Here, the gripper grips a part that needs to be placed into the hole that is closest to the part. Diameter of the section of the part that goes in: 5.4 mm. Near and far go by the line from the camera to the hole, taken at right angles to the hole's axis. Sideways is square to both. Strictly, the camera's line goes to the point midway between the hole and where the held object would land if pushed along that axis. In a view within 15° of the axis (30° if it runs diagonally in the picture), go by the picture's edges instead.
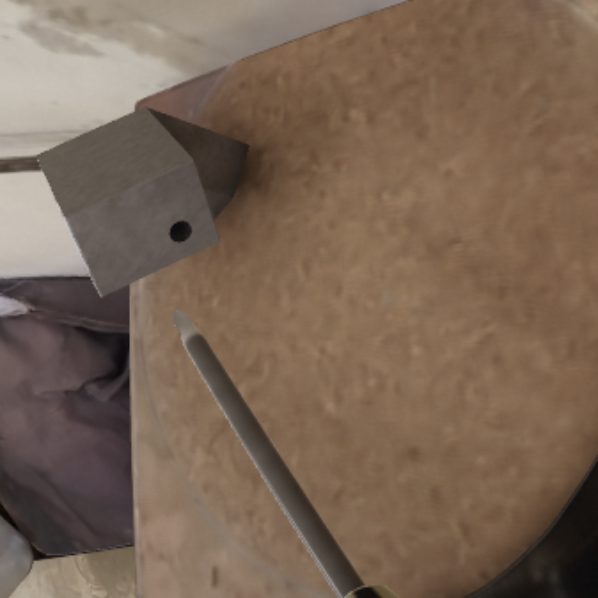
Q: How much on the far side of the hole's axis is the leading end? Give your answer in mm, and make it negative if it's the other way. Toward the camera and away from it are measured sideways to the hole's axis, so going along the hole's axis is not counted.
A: 1.4
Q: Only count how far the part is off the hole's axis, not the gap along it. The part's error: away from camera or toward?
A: Away from the camera.
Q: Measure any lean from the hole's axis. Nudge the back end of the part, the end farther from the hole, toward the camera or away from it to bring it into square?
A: Toward the camera
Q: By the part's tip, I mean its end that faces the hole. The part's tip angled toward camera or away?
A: toward
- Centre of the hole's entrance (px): (180, 231)
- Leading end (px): (175, 311)
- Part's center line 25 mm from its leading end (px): (213, 372)
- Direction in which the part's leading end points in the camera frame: [-0.45, -0.59, 0.67]
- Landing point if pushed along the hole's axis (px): (144, 261)
